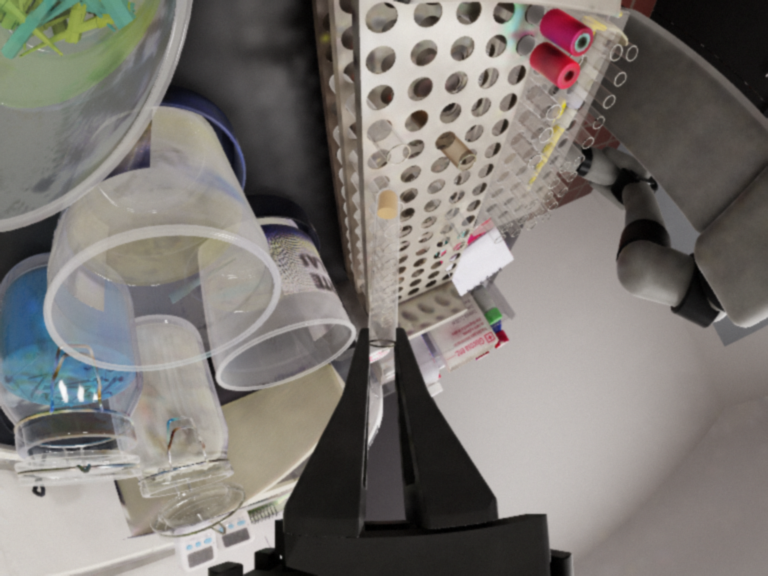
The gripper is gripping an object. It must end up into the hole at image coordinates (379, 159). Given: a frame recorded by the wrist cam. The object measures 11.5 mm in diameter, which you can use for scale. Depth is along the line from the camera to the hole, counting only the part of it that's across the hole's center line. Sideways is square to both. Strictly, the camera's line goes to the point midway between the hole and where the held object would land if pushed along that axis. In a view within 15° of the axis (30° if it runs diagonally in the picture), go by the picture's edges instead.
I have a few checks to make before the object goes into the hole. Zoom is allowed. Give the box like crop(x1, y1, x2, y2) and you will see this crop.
crop(350, 130, 510, 290)
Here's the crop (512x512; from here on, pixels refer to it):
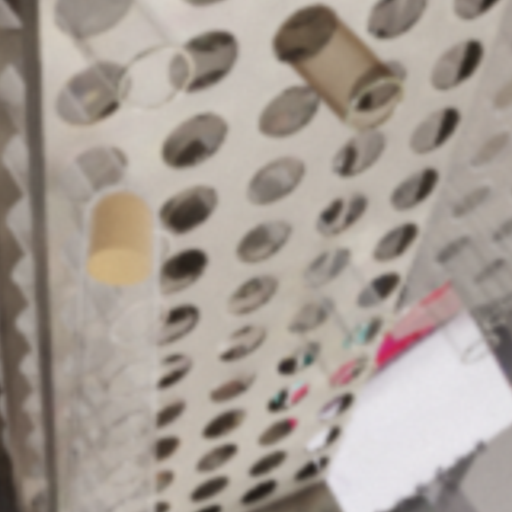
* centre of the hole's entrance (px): (93, 94)
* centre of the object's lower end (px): (122, 191)
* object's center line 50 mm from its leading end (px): (110, 497)
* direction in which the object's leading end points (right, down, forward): [0.04, -0.92, 0.38]
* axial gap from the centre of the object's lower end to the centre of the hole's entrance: 15.3 mm
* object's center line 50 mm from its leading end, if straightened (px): (291, 454)
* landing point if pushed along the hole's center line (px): (79, 128)
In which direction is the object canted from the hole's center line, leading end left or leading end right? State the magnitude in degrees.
right, 27.0 degrees
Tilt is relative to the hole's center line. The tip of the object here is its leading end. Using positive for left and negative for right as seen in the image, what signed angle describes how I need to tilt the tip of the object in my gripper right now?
27.0°
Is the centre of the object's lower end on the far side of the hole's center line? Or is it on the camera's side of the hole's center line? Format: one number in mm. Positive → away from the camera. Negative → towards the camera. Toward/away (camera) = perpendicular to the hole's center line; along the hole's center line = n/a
4.9
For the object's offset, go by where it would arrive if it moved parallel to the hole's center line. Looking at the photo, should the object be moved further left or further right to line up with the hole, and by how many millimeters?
Further right, 4.8 mm
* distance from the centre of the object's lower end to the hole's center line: 6.9 mm
